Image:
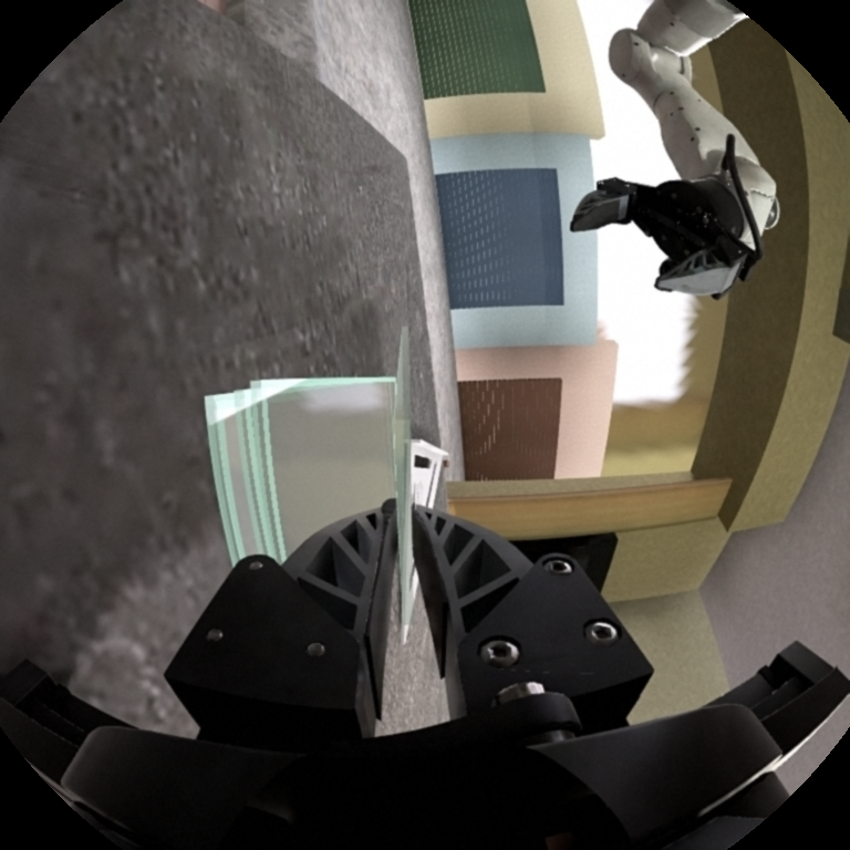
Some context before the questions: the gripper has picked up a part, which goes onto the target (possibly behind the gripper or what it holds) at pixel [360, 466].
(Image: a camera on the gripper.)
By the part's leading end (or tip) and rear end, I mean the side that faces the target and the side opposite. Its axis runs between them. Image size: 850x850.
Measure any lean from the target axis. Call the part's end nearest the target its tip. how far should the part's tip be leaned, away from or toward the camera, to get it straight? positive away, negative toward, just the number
+13°

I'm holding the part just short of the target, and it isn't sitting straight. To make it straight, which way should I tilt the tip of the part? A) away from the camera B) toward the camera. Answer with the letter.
A

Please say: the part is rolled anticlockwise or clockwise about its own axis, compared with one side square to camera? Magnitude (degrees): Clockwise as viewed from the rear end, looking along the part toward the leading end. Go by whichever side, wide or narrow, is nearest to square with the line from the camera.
26° anticlockwise

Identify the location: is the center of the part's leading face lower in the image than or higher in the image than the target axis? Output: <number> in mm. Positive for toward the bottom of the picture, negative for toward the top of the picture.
-13.1

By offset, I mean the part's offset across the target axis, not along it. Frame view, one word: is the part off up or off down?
up

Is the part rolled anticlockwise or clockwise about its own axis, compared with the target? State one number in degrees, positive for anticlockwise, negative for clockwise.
17

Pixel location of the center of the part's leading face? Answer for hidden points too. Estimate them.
[401, 439]

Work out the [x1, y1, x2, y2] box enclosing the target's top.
[255, 376, 403, 638]

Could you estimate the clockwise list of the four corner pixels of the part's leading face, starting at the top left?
[402, 325], [403, 445], [403, 630], [393, 419]

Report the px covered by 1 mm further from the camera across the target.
0.7

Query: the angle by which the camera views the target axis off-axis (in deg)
69

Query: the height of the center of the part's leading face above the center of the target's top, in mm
21.3
